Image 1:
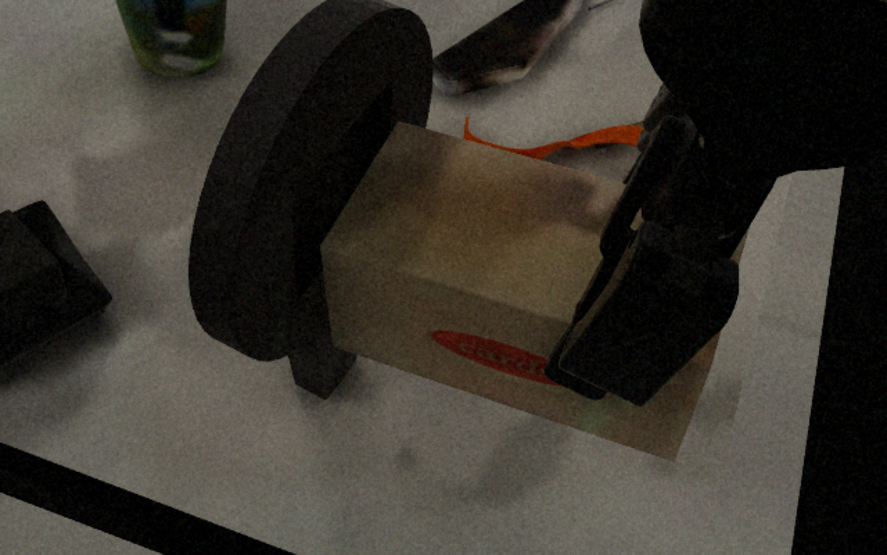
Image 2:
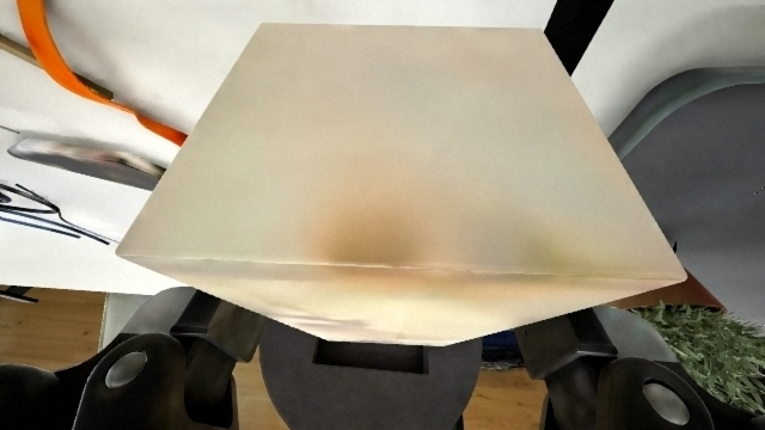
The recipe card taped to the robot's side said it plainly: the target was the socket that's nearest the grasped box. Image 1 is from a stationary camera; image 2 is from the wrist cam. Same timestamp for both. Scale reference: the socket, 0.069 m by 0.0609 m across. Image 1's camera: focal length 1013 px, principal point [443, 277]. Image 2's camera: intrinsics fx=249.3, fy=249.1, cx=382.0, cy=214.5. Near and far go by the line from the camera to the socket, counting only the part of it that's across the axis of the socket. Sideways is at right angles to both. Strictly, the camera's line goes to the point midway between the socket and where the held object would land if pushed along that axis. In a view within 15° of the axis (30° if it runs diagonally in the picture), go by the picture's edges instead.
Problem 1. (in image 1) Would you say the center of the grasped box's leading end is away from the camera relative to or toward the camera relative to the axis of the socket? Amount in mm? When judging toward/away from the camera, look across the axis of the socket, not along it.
away, 6.3 mm
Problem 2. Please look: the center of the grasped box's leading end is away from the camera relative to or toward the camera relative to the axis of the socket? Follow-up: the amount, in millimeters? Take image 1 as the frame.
away, 6.3 mm
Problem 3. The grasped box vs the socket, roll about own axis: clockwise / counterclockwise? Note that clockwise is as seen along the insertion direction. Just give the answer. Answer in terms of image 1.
counterclockwise
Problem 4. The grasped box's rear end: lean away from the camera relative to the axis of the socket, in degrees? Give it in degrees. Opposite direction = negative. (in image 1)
+1.2
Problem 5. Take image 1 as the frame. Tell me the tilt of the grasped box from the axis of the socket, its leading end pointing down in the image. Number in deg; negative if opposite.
+7.4
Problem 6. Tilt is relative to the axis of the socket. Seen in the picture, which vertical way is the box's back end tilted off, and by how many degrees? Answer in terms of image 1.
Up, 7.4°
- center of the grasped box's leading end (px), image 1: [364, 234]
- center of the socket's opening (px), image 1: [344, 191]
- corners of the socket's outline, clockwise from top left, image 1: [393, 79], [386, 192], [296, 302], [291, 191]
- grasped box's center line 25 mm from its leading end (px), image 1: [424, 253]
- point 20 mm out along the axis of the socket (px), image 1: [390, 212]
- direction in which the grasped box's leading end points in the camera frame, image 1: [-0.93, -0.29, 0.22]
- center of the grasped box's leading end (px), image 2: [387, 291]
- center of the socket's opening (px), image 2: [375, 314]
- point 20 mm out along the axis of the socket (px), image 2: [379, 306]
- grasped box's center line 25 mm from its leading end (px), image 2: [387, 280]
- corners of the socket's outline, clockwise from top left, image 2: [331, 264], [426, 275], [428, 374], [311, 363]
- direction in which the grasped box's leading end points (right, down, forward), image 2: [0.00, 0.51, 0.86]
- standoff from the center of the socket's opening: 12.1 mm
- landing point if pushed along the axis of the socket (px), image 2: [384, 296]
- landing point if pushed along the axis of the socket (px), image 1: [337, 221]
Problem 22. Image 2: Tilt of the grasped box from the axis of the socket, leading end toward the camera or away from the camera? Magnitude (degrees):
away, 5.6 degrees
